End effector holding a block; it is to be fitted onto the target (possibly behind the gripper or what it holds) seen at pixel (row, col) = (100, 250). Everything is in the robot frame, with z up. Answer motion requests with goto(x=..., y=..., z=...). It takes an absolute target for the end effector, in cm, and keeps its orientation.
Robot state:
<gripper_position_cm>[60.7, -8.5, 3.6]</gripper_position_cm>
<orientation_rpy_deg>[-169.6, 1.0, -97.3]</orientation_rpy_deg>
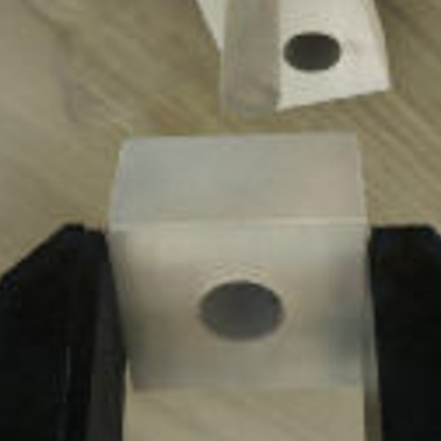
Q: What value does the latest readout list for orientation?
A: [-169.6, 1.0, -97.3]

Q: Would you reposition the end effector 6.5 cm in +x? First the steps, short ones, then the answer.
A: Now at [60.7, -8.5, 3.6]
Move by [6.5, 0.0, 0.0]
x: 60.7 + 6.5 = 67.2
y: -8.5 + 0.0 = -8.5
z: 3.6 + 0.0 = 3.6
Answer: goto(x=67.2, y=-8.5, z=3.6)

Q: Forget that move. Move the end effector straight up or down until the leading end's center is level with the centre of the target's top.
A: goto(x=60.7, y=-8.5, z=2.0)
